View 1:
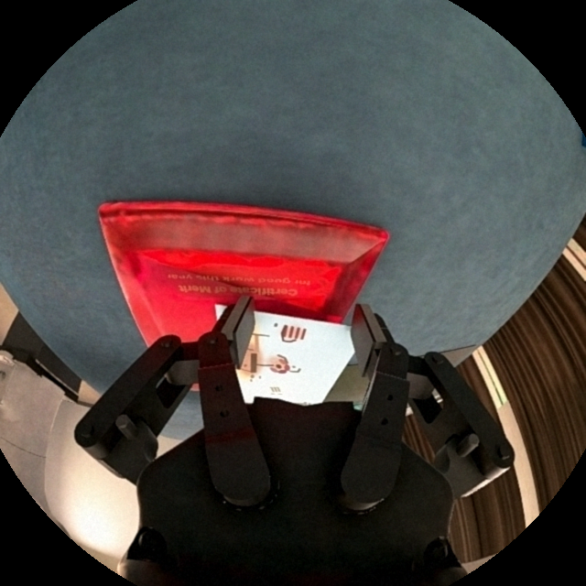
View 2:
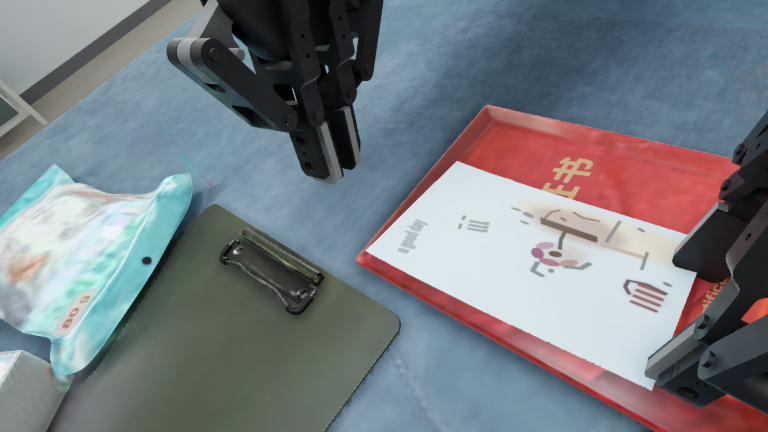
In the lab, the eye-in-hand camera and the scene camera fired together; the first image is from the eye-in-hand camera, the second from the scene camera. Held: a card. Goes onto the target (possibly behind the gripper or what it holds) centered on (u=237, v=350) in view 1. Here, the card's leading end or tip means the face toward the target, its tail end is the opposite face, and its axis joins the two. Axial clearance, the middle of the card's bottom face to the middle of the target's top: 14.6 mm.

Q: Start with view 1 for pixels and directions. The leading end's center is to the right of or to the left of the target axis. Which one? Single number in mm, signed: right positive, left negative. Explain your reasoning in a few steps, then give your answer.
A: Leading end at [283, 363], target at [237, 350]
Gap along the axis ≈ 14.6 mm
Pushed straight on, it lands at [281, 346]
Its miss has a component of 44.0 px right
Scale that way ≈ 1.28 px/mm
Offset = 44.0 / 1.28 = 34.4 mm
Answer: +34.4
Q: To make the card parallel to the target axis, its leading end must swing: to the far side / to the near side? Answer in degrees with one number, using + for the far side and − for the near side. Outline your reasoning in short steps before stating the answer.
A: If it were straight, the card would be seen about 64° from end-on
It's seen about 59° from end-on
Its tail end leans 64 - 59 = 5° to the near side, so its leading end points to the far side
Answer: -5
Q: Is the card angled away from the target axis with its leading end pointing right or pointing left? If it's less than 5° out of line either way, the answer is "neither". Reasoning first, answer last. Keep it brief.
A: Leading end at [283, 363]
10 mm back along its center line: [281, 374]
If it were straight, that would be at [284, 375]
The difference has a component of 2.9 px left
At about 1.37 px/mm, that's 2.9 / 1.37 = 2.1 mm
Its tail end leans asin(2.1 / 10) = 12° that way, so its leading end points right
Answer: Right
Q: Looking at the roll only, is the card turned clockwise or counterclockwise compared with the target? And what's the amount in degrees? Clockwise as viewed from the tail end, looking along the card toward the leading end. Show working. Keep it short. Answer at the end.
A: Across its leading end, its midline runs from [223, 353] to [342, 369]
Matched to the target, that would run from [222, 350] to [340, 371]
So it's rolled about 4° counterclockwise
Answer: 4° counterclockwise
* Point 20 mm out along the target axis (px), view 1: [237, 373]
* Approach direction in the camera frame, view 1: [-0.14, -0.72, 0.68]
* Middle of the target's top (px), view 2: [581, 225]
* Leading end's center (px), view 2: [561, 262]
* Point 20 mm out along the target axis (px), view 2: [580, 202]
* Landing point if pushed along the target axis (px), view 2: [563, 277]
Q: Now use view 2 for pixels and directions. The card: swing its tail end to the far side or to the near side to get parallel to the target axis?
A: Near side
